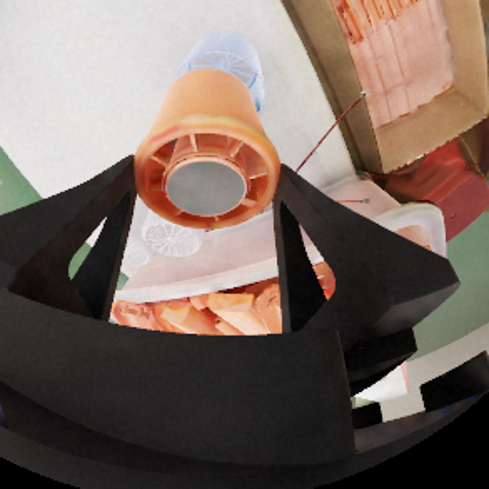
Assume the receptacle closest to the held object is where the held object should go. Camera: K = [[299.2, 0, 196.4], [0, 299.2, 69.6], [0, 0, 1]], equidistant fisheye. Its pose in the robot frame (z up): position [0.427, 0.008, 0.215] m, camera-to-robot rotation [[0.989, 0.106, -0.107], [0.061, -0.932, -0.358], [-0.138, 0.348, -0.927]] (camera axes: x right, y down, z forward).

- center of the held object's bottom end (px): (208, 111)
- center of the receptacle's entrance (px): (218, 96)
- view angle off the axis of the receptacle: 26°
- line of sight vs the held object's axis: 30°
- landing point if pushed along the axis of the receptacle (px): (211, 95)

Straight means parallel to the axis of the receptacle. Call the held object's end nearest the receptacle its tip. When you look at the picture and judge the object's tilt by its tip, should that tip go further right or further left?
The tip should go further right.

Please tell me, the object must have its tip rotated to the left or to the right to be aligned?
To the right.

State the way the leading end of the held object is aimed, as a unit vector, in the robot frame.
[-0.10, 0.02, -1.00]

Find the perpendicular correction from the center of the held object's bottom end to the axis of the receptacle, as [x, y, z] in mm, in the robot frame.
[4.0, 0.0, 0.0]

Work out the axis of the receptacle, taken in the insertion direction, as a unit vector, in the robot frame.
[0.00, 0.00, -1.00]

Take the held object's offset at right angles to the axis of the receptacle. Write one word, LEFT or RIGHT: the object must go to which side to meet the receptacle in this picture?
RIGHT

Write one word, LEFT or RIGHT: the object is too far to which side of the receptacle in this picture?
LEFT

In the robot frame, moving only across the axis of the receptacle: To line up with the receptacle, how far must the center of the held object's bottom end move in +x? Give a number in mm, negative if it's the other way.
+4
